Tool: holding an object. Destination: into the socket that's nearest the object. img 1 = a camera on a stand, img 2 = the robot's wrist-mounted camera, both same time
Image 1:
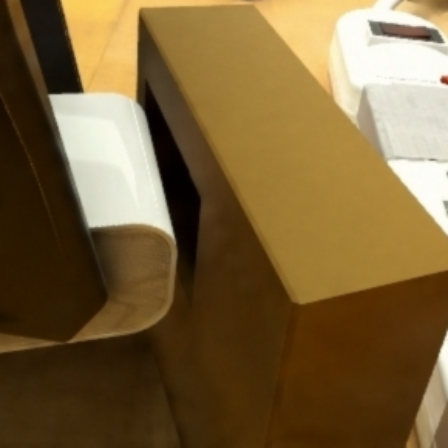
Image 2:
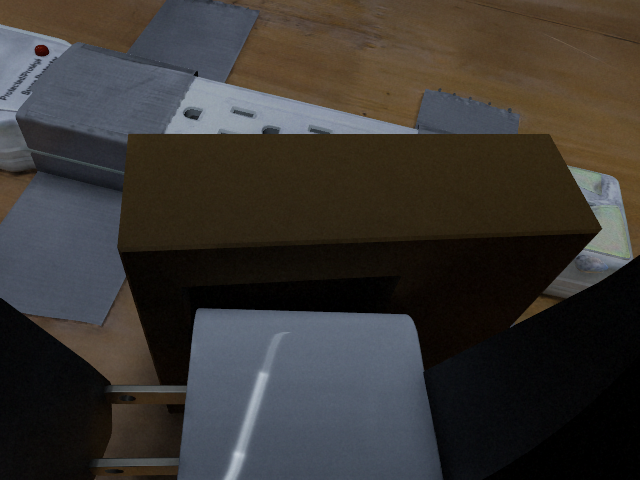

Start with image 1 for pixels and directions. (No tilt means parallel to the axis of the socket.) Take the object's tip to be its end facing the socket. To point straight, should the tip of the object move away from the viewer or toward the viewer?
away

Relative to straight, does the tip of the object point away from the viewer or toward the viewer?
toward

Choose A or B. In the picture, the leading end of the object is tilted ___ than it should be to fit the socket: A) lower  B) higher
A

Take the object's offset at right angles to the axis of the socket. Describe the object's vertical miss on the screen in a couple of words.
Too far down
